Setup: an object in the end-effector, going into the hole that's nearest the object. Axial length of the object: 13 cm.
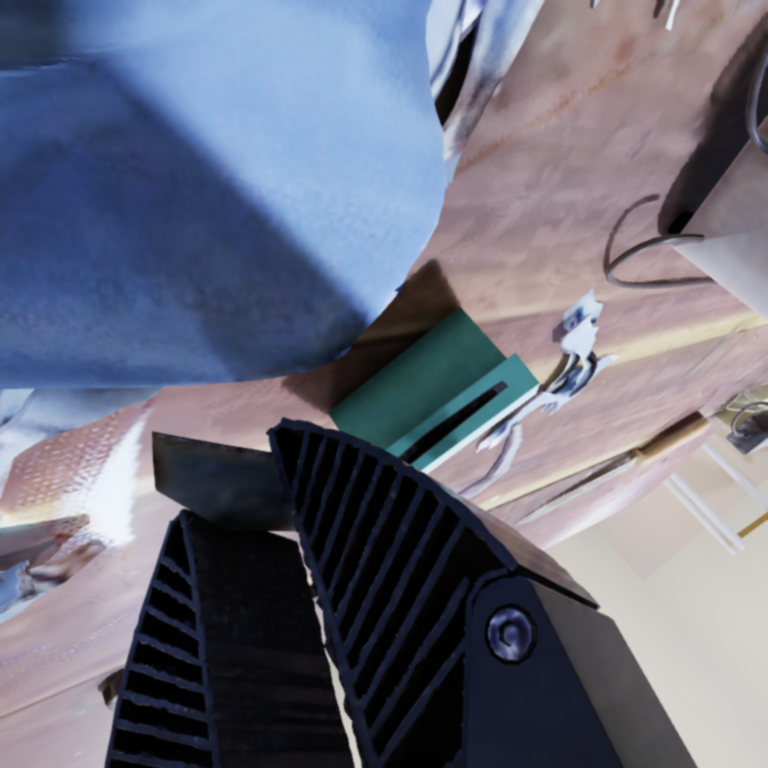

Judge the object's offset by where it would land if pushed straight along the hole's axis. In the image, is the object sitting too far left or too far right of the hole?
Right

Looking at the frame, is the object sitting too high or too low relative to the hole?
Too low

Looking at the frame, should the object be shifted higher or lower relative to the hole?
Higher

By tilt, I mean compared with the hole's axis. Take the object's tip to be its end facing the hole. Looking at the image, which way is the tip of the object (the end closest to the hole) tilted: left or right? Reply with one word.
right

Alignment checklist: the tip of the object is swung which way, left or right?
right

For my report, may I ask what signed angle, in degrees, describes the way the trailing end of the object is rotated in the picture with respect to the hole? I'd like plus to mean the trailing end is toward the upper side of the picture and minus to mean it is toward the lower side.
+4°

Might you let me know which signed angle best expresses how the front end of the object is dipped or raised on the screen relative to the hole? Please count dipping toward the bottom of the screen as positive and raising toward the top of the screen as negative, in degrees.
+4°
